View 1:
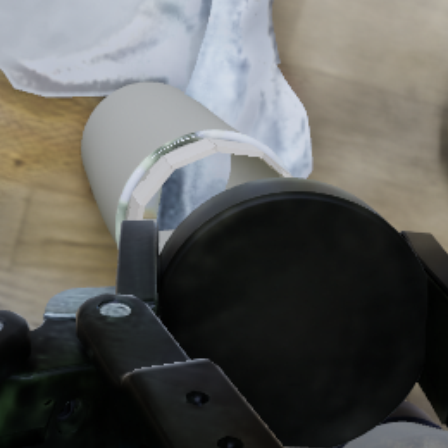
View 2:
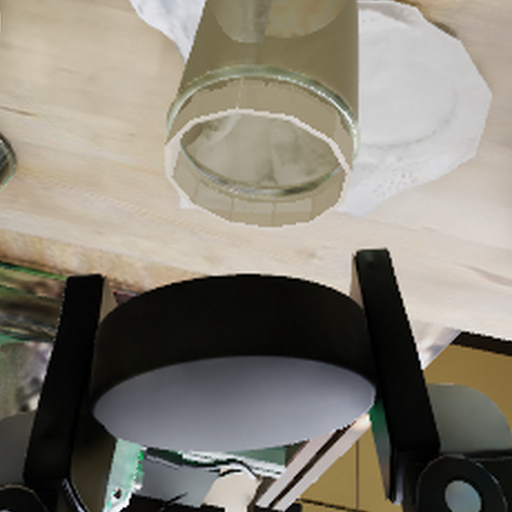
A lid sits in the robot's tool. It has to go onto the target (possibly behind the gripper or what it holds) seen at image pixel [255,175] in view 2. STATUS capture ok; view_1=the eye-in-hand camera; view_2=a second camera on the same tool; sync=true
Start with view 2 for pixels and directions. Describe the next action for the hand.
Swing the lid's back end 11° to the left, pivoting on its leading end. Then push it straight on.
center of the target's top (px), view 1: (223, 237)
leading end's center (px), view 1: (279, 302)
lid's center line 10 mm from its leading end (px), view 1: (289, 322)
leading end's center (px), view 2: (232, 336)
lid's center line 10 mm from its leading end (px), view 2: (234, 392)
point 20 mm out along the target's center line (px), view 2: (244, 249)
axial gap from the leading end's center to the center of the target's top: 39.3 mm
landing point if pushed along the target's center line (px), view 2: (257, 174)
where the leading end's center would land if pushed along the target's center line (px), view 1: (221, 238)

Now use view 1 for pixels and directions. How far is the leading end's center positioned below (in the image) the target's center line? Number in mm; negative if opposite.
+0.3

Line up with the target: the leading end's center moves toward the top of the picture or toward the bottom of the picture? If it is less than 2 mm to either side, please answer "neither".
neither
